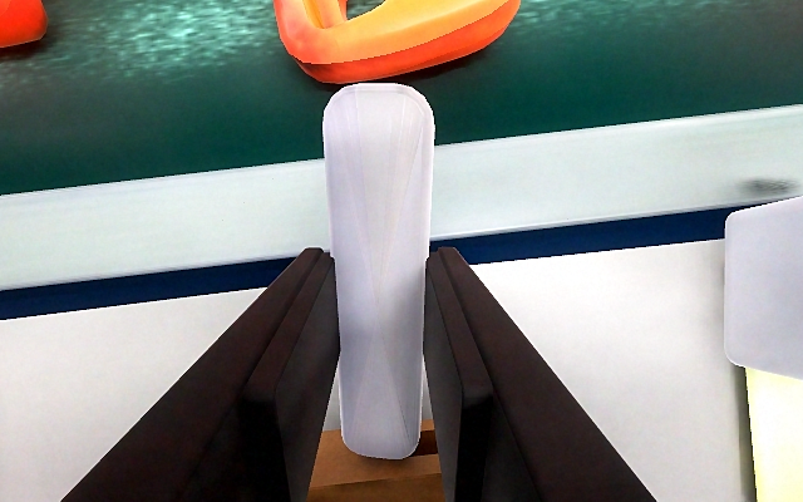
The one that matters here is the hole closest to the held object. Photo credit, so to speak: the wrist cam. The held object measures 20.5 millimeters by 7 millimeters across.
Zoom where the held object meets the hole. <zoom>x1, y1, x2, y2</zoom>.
<zoom>240, 52, 690, 502</zoom>
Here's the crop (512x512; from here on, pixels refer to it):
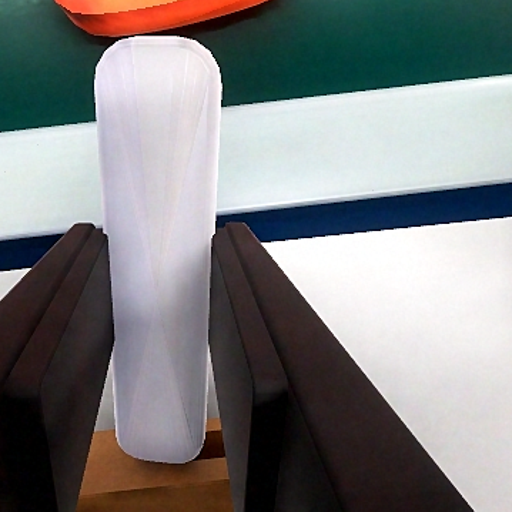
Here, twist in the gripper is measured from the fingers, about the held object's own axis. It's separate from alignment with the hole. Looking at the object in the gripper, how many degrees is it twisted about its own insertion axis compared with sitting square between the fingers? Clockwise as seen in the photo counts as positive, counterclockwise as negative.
8°
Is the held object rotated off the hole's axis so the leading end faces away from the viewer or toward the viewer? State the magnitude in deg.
away, 12°
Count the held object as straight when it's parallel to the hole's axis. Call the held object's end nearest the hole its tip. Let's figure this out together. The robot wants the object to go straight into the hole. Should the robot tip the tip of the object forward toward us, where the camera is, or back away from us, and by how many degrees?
Forward toward us, 12 degrees.
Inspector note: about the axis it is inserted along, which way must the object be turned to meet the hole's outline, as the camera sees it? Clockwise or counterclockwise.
counterclockwise
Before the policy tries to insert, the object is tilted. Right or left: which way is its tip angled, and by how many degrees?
Left, 7 degrees
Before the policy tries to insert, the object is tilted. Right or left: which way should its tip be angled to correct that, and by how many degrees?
Right, 7 degrees
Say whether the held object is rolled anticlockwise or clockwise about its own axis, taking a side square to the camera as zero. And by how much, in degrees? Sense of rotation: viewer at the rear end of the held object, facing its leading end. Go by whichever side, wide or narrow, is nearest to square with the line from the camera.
clockwise, 10°
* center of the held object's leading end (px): (160, 453)
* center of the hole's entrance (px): (223, 442)
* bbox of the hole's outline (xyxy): [176, 425, 270, 460]
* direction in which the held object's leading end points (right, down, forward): [-0.01, 0.94, 0.34]
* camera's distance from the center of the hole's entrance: 10.4 cm
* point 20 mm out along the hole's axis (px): (214, 365)
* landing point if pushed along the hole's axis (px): (161, 457)
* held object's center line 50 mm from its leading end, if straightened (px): (131, 245)
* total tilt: 13°
